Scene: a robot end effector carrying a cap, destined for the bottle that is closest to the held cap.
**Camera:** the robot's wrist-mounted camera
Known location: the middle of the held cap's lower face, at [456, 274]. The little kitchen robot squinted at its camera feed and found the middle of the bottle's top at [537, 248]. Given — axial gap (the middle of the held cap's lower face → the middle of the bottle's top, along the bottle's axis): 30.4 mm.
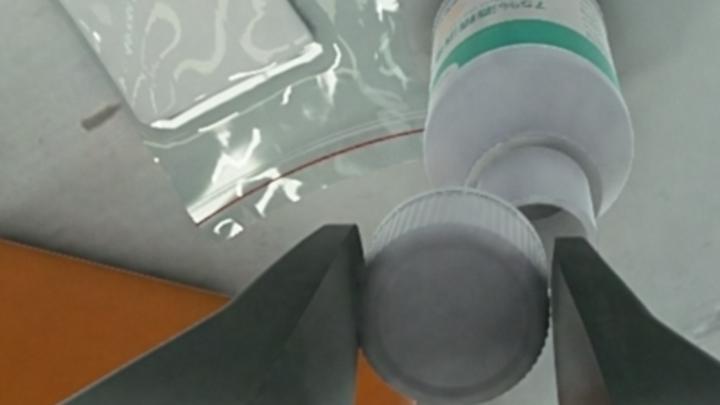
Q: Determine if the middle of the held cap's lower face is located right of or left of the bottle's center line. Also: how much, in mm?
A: Left, 14 mm
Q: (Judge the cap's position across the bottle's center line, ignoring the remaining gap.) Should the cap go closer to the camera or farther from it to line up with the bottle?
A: Farther
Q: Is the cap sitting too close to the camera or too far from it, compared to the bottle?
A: Too close
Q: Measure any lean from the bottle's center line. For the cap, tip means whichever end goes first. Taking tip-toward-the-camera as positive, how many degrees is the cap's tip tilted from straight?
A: -17.5 degrees
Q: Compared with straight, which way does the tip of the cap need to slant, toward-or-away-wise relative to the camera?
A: Toward the camera
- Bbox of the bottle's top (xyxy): [475, 195, 598, 297]
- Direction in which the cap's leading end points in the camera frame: [0.00, -0.29, 0.96]
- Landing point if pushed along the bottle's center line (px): [458, 175]
